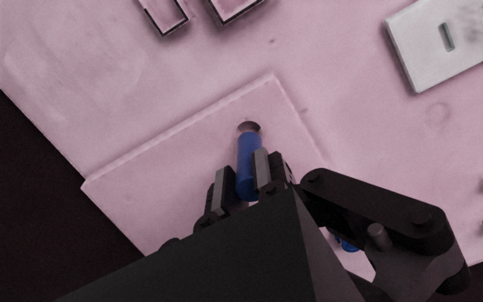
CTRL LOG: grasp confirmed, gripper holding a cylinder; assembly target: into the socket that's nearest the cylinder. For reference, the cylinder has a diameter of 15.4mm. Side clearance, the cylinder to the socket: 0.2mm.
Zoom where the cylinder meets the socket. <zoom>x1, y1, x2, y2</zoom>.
<zoom>190, 100, 300, 210</zoom>
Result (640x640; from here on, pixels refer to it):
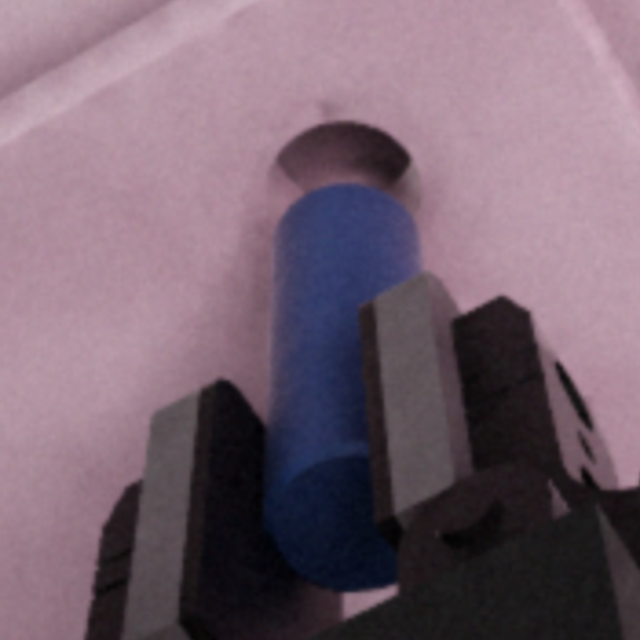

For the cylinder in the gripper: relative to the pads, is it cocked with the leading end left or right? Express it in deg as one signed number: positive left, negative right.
-1

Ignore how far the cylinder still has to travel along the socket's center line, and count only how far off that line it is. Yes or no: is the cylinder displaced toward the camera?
No

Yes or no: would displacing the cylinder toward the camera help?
Yes

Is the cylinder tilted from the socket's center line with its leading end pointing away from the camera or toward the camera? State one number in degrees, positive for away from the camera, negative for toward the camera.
-1

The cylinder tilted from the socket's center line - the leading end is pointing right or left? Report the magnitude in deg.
Left, 1°

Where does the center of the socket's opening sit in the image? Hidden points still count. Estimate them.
[343, 193]

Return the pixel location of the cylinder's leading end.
[346, 247]

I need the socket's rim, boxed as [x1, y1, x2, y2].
[267, 123, 419, 260]

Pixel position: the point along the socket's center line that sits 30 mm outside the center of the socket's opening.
[341, 334]

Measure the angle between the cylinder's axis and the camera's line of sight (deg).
28°

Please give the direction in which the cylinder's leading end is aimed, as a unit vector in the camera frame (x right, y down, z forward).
[0.00, -0.49, 0.87]

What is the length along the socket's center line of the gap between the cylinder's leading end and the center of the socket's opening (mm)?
8.8 mm

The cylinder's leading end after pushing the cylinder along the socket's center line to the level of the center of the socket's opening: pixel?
[346, 208]
